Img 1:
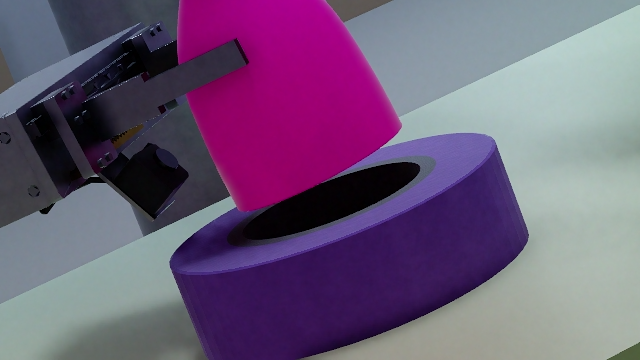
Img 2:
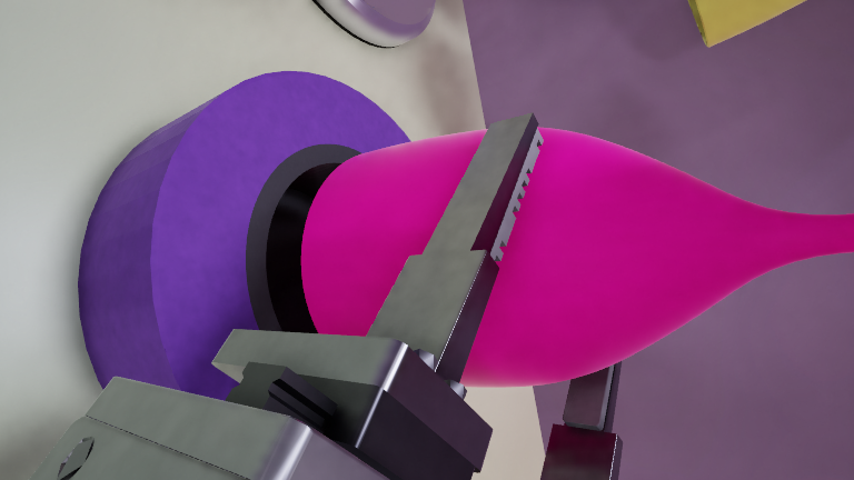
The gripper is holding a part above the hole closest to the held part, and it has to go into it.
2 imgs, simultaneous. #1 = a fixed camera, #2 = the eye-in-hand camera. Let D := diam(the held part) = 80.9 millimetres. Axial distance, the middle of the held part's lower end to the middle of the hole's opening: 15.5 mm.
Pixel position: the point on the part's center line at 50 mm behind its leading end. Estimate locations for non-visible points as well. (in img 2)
(514, 255)
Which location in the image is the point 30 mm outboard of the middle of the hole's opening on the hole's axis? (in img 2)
(422, 259)
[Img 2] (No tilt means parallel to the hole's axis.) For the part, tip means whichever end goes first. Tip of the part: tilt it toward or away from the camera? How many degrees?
Toward, 5°
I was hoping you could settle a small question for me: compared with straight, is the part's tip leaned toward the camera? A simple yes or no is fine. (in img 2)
No
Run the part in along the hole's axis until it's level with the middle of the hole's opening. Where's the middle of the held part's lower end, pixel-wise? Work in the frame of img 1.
(332, 199)
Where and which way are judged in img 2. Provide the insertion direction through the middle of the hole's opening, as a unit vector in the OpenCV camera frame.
[-0.81, 0.17, 0.56]
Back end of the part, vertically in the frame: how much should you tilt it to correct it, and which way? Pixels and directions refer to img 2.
5°, up
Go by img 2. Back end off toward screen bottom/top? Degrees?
Toward screen bottom, 5°
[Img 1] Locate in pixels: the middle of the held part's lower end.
(320, 167)
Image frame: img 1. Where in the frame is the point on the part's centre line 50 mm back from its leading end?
(267, 66)
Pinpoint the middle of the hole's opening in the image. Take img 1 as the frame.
(331, 200)
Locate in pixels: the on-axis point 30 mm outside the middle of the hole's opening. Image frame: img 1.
(307, 137)
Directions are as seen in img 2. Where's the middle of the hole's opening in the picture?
(358, 271)
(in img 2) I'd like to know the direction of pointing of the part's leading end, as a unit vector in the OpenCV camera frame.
[-0.78, 0.08, 0.63]
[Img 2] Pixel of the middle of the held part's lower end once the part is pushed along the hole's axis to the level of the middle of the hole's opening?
(360, 269)
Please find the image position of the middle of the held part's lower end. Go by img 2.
(391, 263)
